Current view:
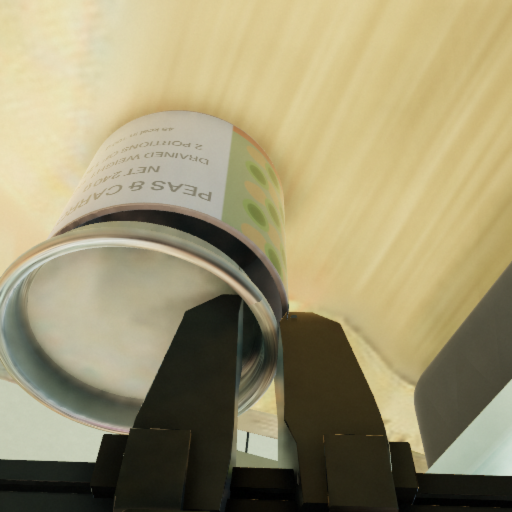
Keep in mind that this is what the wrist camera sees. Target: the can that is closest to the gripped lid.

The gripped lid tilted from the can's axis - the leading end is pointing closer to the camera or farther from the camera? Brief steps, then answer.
If it were straight, the gripped lid would be seen about 42° from end-on
It's seen about 45° from end-on
Its back end leans 45 - 42 = 3° farther from the camera, so its leading end points closer to the camera
=> closer
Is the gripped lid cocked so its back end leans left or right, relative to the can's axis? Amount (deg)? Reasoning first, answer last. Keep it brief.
Leading end at (142, 322)
10 mm back along its center line: (135, 353)
If it were straight, that would be at (134, 351)
The difference has a component of 0.5 px right
At about 4.54 px/mm, that's 0.5 / 4.54 = 0.1 mm
Its back end leans asin(0.1 / 10) = 1° that way, so its leading end points left
=> right, 1 degree
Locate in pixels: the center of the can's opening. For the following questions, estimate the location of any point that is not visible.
(159, 316)
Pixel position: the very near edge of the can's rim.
(186, 214)
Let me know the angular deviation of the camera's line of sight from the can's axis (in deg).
42 degrees
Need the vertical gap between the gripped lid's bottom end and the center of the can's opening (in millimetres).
3.1 mm
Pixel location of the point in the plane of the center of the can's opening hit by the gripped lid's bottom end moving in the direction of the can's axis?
(145, 313)
